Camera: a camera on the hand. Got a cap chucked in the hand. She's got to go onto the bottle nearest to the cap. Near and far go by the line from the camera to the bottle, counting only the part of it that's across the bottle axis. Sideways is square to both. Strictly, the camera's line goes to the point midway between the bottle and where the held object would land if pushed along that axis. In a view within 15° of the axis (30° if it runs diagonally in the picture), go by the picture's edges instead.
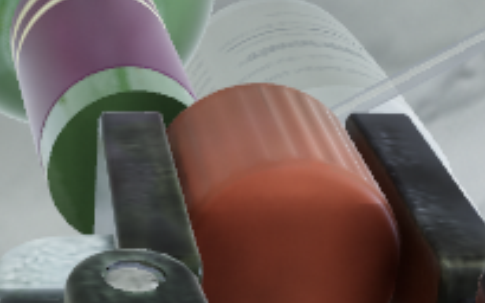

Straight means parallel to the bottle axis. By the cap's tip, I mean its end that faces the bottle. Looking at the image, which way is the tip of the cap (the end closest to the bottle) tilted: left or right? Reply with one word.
right

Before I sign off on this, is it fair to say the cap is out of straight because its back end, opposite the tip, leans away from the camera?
No

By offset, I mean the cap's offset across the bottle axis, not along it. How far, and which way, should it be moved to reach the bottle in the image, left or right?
12 mm left
